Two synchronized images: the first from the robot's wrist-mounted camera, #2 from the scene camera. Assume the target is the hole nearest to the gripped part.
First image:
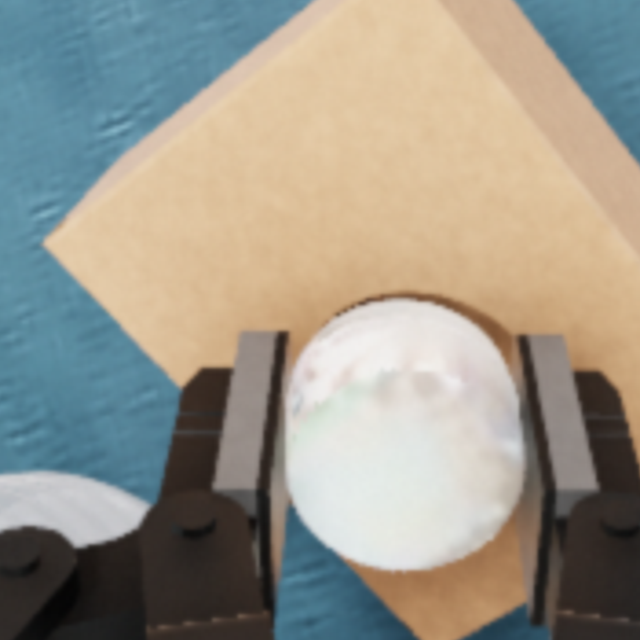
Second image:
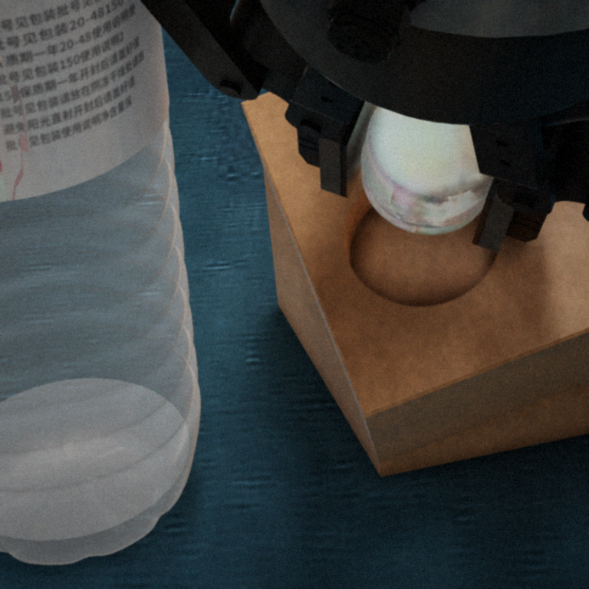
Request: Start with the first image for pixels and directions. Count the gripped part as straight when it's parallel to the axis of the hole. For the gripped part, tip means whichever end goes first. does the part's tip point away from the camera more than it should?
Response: yes
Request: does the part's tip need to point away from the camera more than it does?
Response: no
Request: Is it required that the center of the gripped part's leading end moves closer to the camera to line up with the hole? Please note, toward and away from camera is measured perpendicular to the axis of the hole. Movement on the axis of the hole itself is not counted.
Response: no
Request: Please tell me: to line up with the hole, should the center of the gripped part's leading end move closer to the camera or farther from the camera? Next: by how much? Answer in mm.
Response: farther, 8.5 mm
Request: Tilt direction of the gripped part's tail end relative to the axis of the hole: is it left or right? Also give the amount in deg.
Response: right, 10°
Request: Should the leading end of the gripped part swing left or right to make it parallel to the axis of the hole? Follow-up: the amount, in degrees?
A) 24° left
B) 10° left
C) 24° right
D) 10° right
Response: D
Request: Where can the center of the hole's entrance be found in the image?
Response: (420, 405)
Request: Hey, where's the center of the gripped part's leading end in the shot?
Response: (401, 401)
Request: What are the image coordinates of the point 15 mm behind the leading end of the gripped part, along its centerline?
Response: (404, 455)
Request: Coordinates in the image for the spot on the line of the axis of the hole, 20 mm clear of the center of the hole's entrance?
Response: (399, 479)
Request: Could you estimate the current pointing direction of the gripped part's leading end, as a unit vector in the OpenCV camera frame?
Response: [-0.08, -0.43, 0.90]
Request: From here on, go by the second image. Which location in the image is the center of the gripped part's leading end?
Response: (426, 175)
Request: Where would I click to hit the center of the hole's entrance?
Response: (421, 233)
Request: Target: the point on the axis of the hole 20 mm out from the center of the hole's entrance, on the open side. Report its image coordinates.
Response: (414, 196)
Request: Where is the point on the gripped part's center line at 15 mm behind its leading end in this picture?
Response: (433, 145)
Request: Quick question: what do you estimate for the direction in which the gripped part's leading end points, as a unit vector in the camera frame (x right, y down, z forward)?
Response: [-0.04, 0.39, 0.92]
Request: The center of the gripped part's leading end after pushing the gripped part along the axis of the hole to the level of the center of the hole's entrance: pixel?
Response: (430, 201)
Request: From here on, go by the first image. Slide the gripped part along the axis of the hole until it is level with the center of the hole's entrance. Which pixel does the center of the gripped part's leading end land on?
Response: (415, 353)
